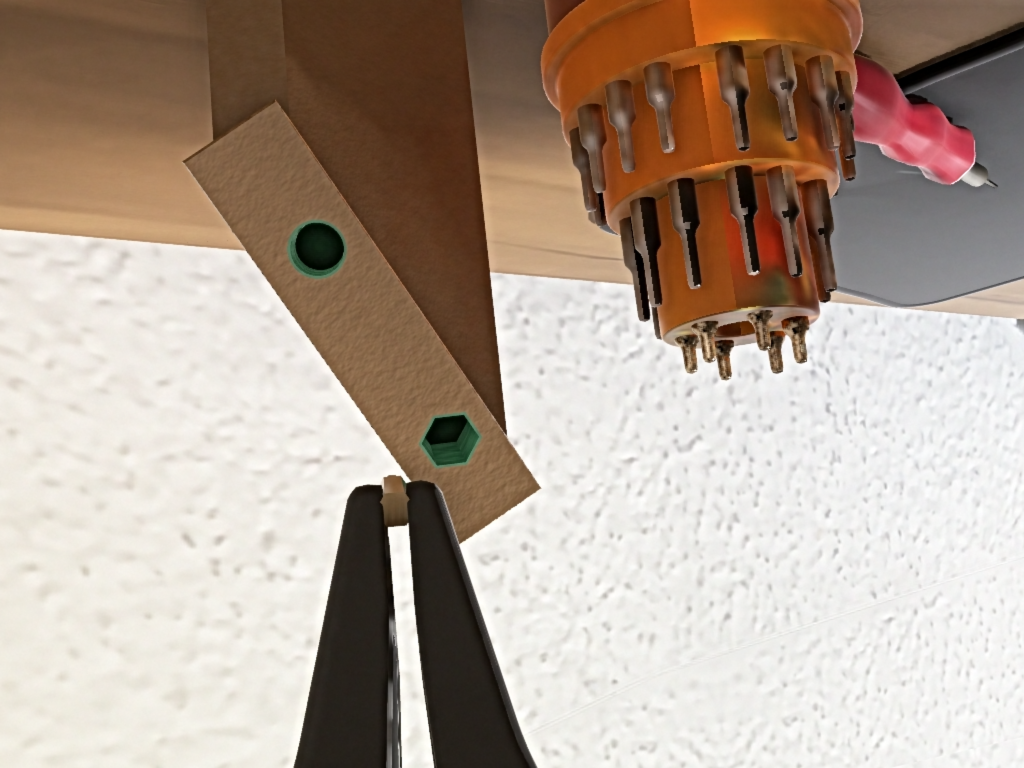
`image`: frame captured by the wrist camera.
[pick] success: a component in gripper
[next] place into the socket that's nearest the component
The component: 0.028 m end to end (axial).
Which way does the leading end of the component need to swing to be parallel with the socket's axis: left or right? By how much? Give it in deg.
1° left
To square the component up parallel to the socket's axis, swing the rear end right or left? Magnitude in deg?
1° right
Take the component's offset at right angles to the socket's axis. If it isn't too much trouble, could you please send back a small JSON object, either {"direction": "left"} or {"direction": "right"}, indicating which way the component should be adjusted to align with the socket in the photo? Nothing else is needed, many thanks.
{"direction": "right"}
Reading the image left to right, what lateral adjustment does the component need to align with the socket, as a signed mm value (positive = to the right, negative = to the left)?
+8.5 mm
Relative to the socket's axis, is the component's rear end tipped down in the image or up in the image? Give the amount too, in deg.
7° up
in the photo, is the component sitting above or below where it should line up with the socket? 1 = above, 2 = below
2
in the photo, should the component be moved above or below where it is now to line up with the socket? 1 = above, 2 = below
1
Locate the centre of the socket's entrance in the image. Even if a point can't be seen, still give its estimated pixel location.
x=450, y=440
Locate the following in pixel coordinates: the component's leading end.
x=392, y=480
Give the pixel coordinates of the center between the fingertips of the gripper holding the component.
x=396, y=500
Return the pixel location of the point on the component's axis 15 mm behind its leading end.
x=393, y=494
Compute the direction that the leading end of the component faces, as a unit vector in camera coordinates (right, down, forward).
[-0.12, -0.02, 0.99]
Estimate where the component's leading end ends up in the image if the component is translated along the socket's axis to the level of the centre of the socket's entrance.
x=389, y=461
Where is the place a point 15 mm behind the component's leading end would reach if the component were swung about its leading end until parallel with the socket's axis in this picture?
x=396, y=511
